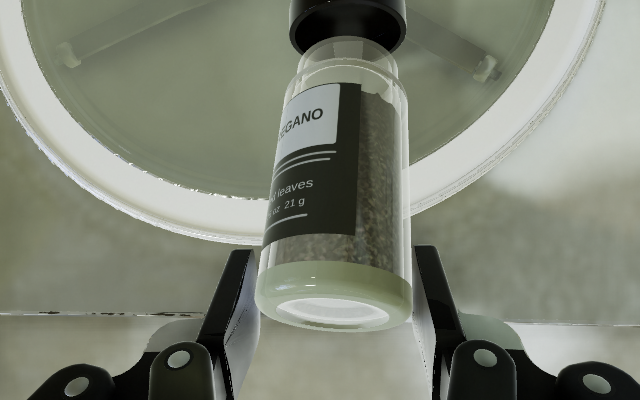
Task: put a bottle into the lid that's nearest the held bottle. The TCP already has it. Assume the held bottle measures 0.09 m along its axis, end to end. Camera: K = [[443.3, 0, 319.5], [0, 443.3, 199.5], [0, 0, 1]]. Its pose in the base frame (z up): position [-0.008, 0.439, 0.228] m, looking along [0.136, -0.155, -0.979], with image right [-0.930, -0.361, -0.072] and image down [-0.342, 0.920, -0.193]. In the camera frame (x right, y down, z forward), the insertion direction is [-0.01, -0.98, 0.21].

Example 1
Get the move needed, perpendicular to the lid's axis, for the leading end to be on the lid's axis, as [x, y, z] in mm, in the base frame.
[-0.3, -0.1, -0.5]
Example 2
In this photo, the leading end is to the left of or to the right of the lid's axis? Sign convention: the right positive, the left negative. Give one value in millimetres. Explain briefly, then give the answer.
Leading end at (347, 76), lid at (347, 37)
Gap along the axis ≈ 16.5 mm
Pushed straight in, it lands at (346, 36)
Its miss has a component of 0.9 px to the left
Scale that way ≈ 2.62 px/mm
Offset = 0.9 / 2.62 = 0.3 mm
=> -0.3
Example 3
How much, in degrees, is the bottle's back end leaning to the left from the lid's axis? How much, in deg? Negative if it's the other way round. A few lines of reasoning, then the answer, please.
Leading end at (347, 76)
50 mm back along its center line: (340, 191)
If it were straight, that would be at (350, 207)
The difference has a component of 9.3 px to the left
At about 2.99 px/mm, that's 9.3 / 2.99 = 3.1 mm
Its back end leans asin(3.1 / 50) = 4° that way, so its leading end points to the right
=> 4
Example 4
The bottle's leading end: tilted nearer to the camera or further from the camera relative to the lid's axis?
Further
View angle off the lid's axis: 58°
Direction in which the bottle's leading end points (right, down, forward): [0.08, -0.87, 0.48]
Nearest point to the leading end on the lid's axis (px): (348, 76)
